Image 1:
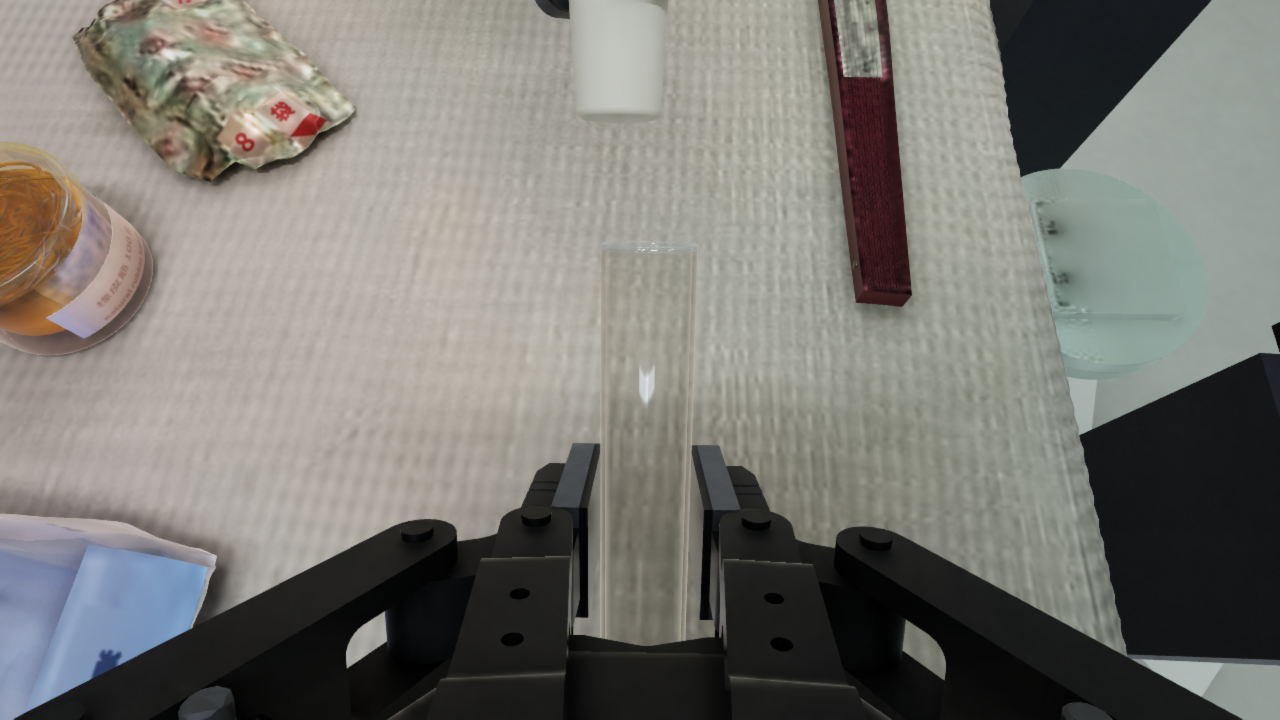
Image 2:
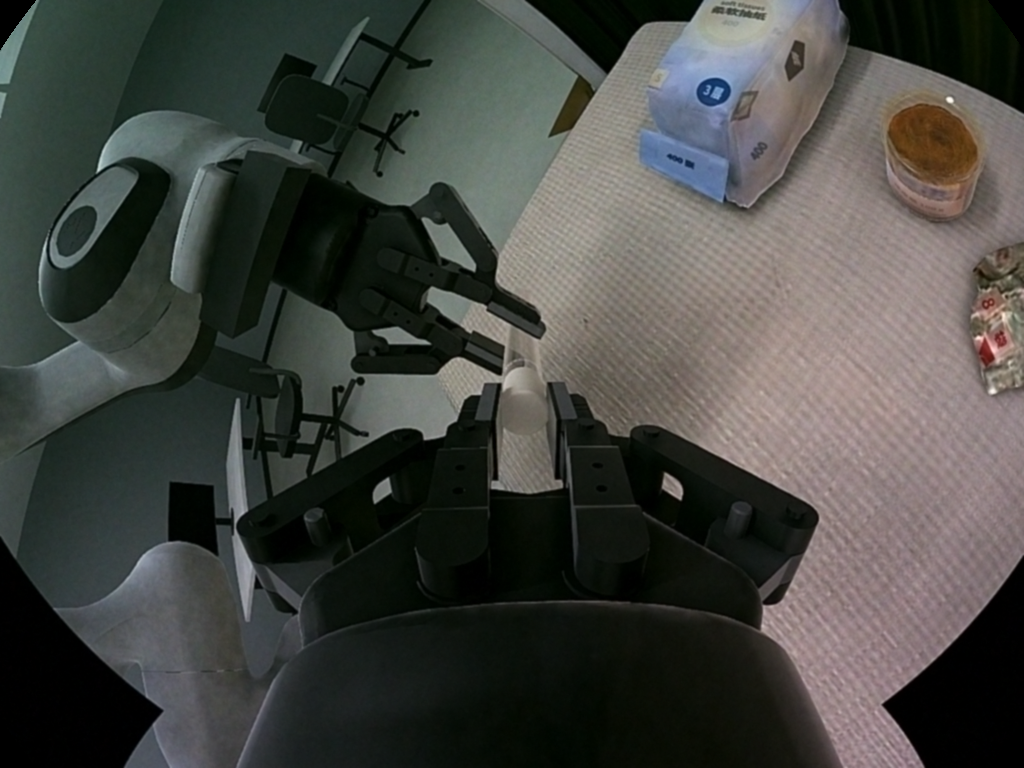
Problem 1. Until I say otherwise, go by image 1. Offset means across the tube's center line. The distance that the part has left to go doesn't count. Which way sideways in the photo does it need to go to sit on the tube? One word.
right
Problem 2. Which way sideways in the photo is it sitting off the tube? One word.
left
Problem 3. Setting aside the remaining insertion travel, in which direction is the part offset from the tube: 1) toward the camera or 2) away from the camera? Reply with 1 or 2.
1
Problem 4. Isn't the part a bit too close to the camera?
Yes
